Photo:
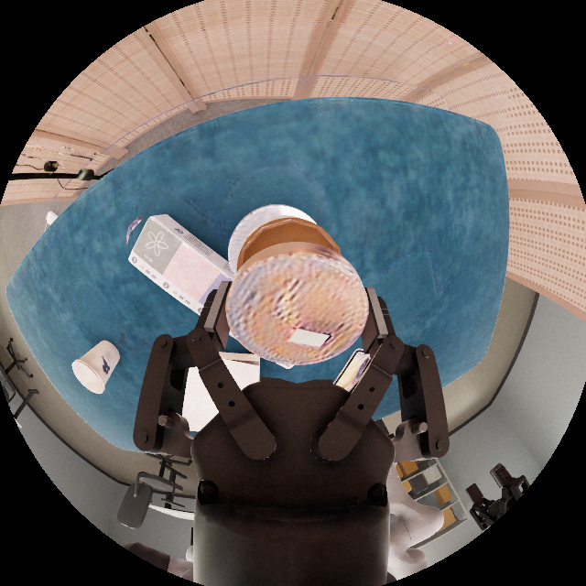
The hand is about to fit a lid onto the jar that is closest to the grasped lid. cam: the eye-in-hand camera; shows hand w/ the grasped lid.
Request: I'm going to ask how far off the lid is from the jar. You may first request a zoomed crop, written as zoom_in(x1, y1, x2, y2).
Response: zoom_in(170, 160, 430, 420)
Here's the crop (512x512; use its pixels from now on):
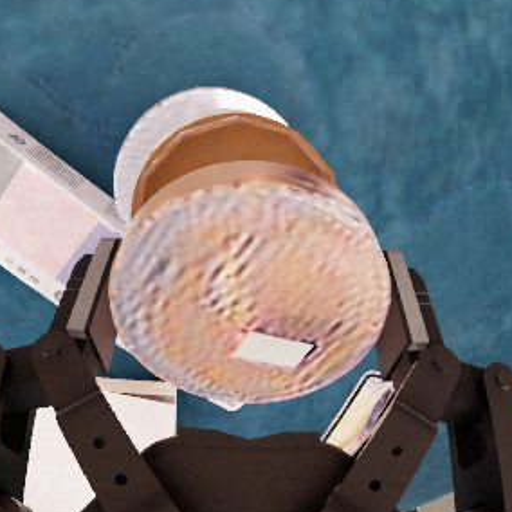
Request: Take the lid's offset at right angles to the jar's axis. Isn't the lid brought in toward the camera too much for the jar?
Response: No
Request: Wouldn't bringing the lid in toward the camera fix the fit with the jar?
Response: Yes
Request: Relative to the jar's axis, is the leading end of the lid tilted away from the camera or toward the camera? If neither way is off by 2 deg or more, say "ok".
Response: Toward
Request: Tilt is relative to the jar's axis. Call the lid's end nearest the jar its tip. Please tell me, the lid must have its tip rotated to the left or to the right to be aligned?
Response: To the left.
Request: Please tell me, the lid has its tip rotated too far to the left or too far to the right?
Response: Too far to the right.
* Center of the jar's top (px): (240, 228)
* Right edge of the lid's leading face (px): (379, 254)
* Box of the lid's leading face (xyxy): [119, 159, 379, 373]
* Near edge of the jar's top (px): (202, 124)
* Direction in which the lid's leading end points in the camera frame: [0.01, -0.56, 0.83]
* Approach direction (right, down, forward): [-0.13, -0.38, 0.91]
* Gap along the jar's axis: 21 mm
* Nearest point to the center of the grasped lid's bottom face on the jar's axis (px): (249, 249)
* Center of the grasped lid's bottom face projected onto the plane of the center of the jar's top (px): (241, 261)
